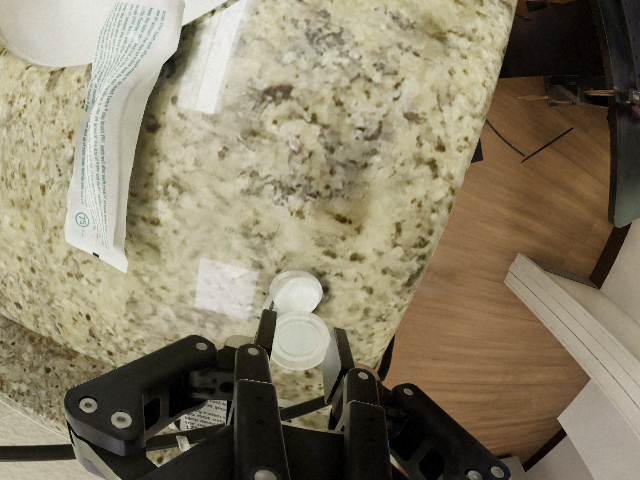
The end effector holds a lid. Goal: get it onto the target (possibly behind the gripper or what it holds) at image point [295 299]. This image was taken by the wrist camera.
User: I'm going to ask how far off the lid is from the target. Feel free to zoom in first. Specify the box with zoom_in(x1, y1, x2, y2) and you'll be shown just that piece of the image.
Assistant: zoom_in(220, 270, 370, 420)
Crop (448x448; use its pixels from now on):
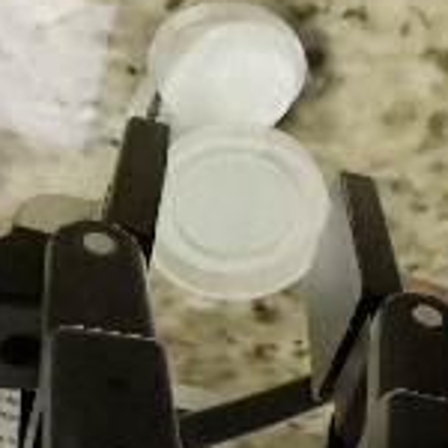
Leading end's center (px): (234, 201)
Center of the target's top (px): (226, 87)
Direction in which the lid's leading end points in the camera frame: [-0.07, -0.23, 0.97]
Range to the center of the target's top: 18.9 cm
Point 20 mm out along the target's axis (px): (225, 149)
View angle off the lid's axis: 31 degrees
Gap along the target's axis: 31.2 mm
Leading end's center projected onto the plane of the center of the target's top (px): (235, 99)
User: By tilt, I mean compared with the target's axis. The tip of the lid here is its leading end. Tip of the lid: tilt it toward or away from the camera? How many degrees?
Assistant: Toward, 10°
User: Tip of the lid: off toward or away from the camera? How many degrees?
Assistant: Away, 10°
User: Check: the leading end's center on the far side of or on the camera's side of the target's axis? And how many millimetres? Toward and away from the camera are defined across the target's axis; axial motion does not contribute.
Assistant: Far side, 2.7 mm
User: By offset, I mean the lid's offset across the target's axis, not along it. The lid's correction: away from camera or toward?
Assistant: Toward the camera.
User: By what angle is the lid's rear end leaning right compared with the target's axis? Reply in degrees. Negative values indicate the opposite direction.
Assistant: 1
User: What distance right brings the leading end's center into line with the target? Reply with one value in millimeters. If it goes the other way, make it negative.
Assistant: -1.7
